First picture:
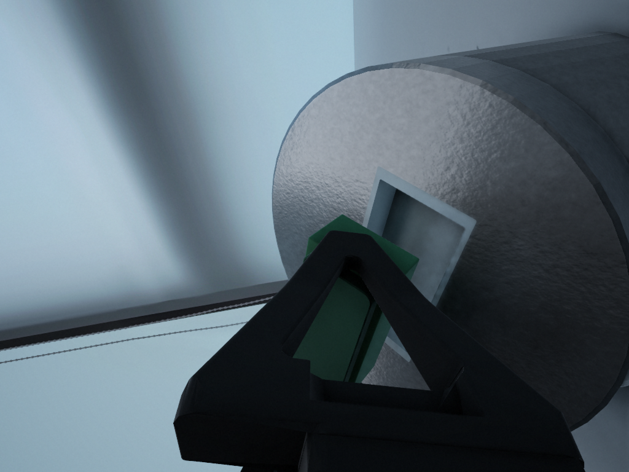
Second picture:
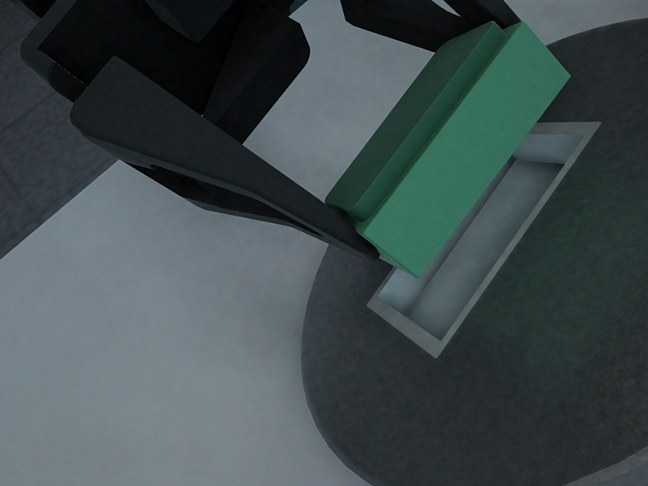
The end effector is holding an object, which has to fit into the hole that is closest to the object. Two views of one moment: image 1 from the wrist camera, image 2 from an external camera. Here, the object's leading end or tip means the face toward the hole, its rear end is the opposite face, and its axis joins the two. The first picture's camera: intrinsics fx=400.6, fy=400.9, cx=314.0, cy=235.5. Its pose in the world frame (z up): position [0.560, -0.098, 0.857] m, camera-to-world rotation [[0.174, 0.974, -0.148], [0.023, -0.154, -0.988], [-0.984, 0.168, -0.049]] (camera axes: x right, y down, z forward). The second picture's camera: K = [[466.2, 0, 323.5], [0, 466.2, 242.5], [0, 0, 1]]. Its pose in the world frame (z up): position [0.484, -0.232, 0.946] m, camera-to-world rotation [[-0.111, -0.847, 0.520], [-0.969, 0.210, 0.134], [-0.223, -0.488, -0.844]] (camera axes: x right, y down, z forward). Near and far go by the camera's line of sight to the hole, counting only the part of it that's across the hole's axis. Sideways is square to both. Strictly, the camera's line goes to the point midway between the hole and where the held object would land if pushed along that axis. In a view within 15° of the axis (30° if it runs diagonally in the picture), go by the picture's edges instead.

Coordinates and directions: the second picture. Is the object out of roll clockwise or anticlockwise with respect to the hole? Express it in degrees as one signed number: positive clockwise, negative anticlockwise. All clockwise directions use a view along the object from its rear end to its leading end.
1

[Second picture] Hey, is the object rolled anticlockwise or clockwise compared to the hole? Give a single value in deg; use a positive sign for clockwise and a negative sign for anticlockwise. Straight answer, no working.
1

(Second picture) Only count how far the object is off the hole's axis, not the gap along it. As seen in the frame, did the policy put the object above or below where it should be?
Above
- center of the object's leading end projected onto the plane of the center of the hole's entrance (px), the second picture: (492, 206)
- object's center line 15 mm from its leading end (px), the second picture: (424, 140)
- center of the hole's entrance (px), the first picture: (394, 272)
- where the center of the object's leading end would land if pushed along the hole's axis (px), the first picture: (383, 280)
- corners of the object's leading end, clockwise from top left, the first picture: (341, 213), (420, 258), (373, 366), (316, 324)

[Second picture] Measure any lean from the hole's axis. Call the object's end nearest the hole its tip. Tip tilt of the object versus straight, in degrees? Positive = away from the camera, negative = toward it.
-7°
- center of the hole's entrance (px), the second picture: (470, 224)
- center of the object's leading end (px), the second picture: (461, 174)

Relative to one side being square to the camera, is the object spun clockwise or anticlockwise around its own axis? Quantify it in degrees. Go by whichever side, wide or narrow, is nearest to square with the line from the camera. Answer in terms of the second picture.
19° anticlockwise
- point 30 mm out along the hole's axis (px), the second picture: (405, 163)

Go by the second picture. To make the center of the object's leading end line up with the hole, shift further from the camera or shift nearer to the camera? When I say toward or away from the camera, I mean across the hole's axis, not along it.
further

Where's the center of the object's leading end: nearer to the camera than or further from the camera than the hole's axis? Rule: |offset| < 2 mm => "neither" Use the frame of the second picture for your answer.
neither
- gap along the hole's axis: 15 mm
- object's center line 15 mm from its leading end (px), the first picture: (337, 318)
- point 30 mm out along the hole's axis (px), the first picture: (345, 307)
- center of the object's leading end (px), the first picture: (359, 296)

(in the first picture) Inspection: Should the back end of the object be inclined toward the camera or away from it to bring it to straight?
The back end should be inclined 2° away from the camera.
